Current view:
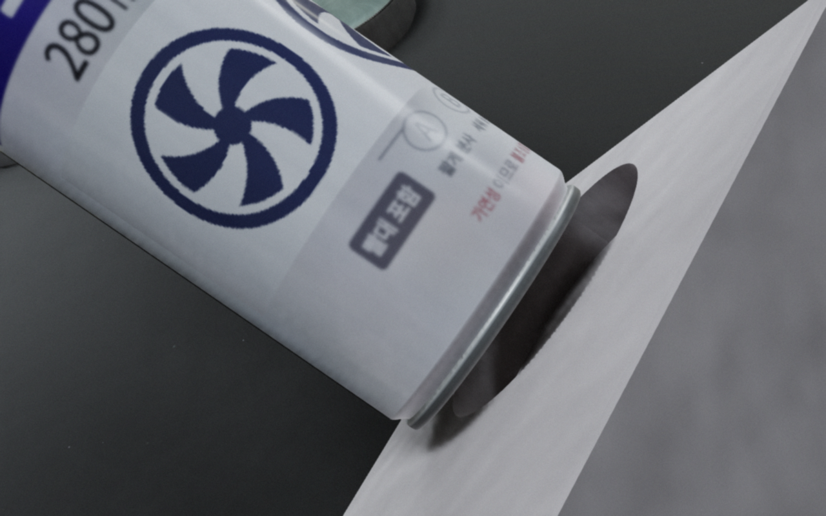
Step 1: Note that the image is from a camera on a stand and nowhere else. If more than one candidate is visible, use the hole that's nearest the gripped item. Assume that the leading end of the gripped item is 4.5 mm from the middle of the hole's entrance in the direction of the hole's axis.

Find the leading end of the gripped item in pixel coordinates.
(498, 310)
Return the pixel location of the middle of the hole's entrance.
(540, 288)
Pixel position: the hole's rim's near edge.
(572, 306)
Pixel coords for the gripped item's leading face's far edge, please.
(491, 302)
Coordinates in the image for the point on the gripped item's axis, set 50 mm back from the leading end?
(293, 170)
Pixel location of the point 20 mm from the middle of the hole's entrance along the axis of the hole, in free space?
(460, 231)
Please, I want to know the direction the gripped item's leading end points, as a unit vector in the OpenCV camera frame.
[0.83, 0.56, -0.01]
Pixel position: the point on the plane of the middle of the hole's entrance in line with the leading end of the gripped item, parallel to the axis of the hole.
(516, 322)
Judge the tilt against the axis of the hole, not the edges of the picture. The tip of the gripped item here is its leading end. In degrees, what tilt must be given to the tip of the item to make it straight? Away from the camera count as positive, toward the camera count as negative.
+6°
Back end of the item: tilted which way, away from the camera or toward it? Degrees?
Away from the camera, 6°
